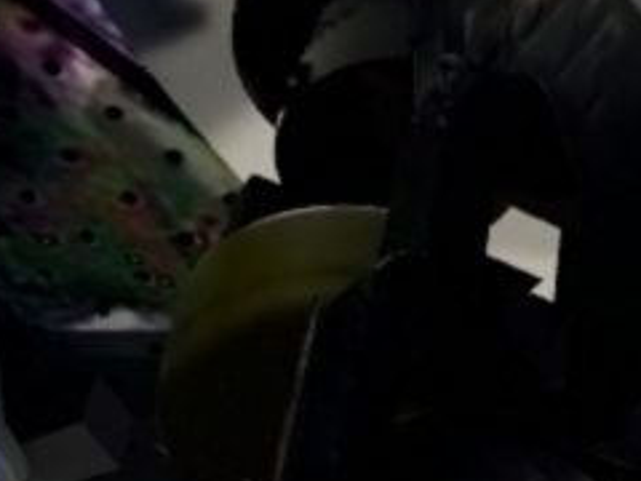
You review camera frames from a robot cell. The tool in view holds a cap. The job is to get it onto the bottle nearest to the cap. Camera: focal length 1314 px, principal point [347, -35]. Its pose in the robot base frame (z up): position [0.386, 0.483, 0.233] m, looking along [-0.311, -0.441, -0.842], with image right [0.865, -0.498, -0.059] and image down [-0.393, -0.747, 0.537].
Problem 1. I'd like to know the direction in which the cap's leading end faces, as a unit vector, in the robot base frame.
[-0.01, 0.02, -1.00]
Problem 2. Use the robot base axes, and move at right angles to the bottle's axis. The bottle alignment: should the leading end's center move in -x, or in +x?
+x
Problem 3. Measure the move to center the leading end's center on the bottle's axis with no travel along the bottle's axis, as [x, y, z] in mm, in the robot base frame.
[6.7, 1.5, 0.0]
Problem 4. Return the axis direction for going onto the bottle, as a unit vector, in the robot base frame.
[0.00, 0.00, -1.00]
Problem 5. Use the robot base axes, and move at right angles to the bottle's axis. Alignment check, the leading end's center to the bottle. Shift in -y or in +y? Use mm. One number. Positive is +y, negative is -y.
1.5
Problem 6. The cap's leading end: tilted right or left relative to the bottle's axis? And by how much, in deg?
1 degree left
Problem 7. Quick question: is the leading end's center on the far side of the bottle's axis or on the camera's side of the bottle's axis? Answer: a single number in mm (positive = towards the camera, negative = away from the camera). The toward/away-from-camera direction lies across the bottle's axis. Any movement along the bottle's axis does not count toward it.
-4.8
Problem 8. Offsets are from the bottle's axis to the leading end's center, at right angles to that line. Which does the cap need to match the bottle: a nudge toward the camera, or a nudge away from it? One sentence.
It needs a nudge toward the camera.
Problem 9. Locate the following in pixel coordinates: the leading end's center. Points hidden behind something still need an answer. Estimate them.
[349, 334]
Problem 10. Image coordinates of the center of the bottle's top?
[400, 159]
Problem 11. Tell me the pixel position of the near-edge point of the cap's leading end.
[355, 205]
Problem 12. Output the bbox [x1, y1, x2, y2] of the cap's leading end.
[175, 205, 524, 446]
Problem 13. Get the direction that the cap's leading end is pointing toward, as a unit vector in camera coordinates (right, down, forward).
[0.04, -0.54, 0.84]
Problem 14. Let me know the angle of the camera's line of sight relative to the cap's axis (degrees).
49
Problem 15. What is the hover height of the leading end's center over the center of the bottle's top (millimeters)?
24.8
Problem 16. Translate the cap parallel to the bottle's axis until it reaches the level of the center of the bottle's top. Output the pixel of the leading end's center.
[360, 185]
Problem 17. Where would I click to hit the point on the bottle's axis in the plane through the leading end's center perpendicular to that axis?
[394, 307]
